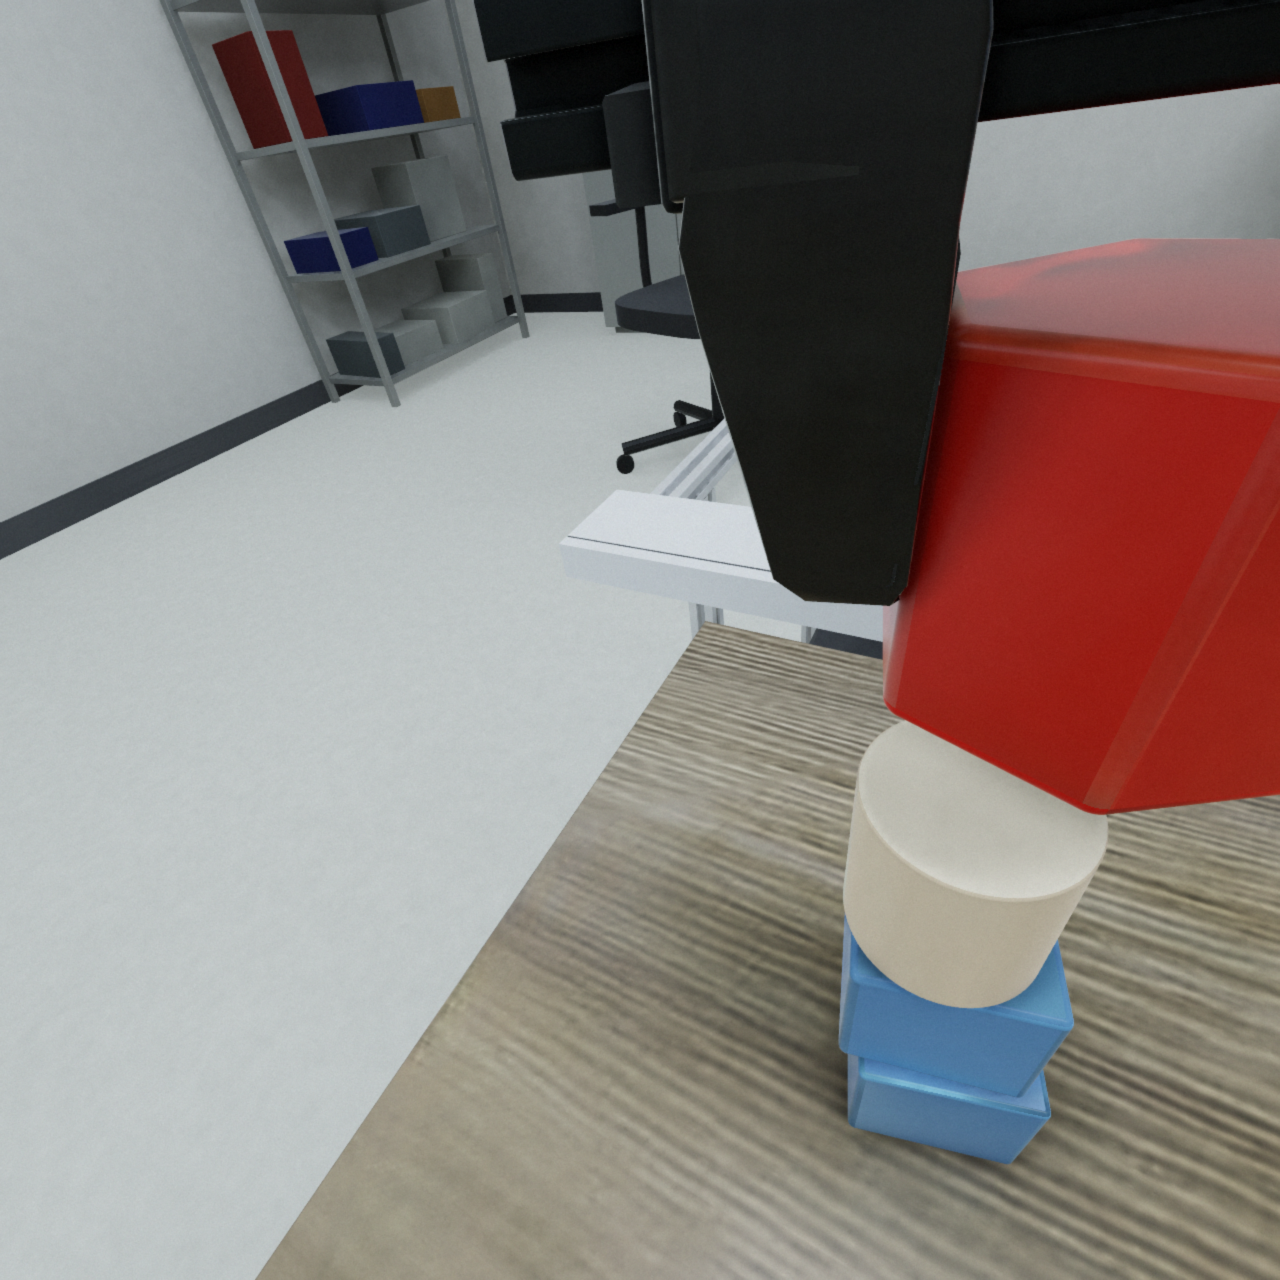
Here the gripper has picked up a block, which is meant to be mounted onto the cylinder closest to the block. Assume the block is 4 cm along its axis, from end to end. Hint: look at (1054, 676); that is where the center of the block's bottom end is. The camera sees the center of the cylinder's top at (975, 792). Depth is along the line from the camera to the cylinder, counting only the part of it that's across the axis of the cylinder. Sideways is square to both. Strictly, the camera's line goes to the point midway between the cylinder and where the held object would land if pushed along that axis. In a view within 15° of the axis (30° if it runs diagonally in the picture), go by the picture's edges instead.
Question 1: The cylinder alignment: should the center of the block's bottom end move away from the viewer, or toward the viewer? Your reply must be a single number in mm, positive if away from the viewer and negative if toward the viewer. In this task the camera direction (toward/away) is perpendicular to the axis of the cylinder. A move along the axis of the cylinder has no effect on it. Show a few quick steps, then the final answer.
Lower end at (1054, 676), cylinder at (975, 792)
Gap along the axis ≈ 16.7 mm
Pushed straight on, it lands at (1020, 770)
Its miss has a component of 35.5 px away from the viewer
Scale that way ≈ 5.79 px/mm
Offset = 35.5 / 5.79 = 6.1 mm
So: -6.1
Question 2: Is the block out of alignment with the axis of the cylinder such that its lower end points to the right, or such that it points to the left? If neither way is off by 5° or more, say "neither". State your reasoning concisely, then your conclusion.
Lower end at (1054, 676)
30 mm back along its center line: (1153, 416)
If it were straight, that would be at (1149, 417)
The difference has a component of 4.1 px to the right
At about 14.32 px/mm, that's 4.1 / 14.32 = 0.3 mm
Its back end leans asin(0.3 / 30) = 1° that way, so its lower end points to the left
So: neither
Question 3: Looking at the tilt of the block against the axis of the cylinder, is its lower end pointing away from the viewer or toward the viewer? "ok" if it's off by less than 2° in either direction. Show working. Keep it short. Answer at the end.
If it were straight, the block would be seen about 51° from end-on
It's seen about 51° from end-on
Its back end leans 51 - 51 = 0°
So: ok
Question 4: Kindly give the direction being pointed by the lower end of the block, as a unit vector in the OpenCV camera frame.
[0.12, 0.77, 0.62]
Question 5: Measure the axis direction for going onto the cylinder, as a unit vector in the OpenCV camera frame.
[0.13, 0.77, 0.63]
